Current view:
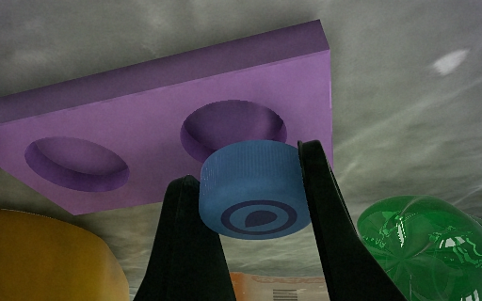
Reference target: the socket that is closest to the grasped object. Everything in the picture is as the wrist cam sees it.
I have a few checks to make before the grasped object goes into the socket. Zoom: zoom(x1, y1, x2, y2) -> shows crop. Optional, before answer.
zoom(80, 21, 360, 301)
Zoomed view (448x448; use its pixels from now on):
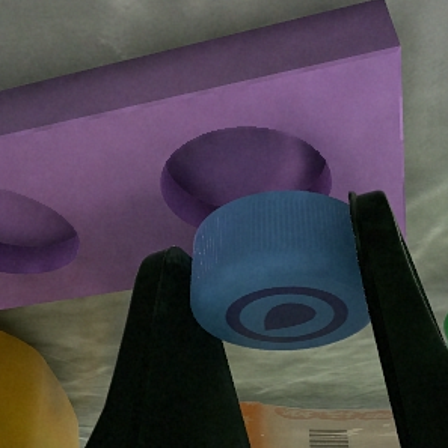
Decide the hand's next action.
Move the grasped object 6.6 mm left. Then push it straight in.
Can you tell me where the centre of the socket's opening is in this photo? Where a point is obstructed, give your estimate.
(246, 189)
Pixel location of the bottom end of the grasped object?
(282, 248)
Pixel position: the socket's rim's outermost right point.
(331, 186)
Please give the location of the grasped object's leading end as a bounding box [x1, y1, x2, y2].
[194, 190, 372, 292]
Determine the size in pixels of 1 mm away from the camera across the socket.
3.1
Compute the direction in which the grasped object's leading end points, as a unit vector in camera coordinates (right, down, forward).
[-0.01, -0.78, 0.63]
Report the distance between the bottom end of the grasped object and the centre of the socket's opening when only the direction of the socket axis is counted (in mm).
14.9 mm
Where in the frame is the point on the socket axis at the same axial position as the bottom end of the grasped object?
(247, 250)
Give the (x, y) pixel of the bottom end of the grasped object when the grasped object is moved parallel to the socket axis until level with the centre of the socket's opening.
(278, 187)
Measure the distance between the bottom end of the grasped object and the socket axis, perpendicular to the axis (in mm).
6.7 mm
